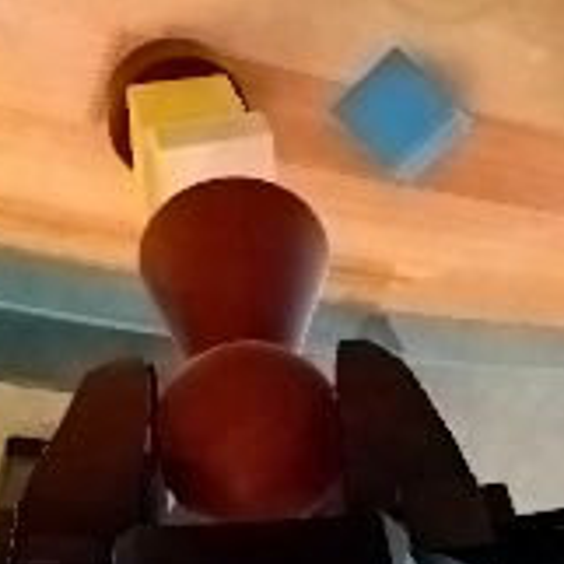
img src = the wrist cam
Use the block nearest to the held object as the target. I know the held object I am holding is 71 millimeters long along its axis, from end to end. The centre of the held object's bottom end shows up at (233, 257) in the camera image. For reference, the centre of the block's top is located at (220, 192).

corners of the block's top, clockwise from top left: (157, 150), (274, 132), (279, 231), (169, 250)
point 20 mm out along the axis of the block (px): (237, 234)
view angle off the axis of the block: 31.2°
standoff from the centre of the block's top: 42.4 mm
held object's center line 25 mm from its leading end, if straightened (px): (261, 327)
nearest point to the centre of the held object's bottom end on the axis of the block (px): (259, 287)
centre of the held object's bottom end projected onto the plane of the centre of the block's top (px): (197, 164)

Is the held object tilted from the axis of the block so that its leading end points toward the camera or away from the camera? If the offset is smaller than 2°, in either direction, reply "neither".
away

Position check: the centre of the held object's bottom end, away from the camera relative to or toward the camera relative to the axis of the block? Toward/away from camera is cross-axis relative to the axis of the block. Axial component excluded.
toward

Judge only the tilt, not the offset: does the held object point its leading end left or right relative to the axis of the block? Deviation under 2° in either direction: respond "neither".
right

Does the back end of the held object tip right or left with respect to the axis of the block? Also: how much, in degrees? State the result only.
8.8° left
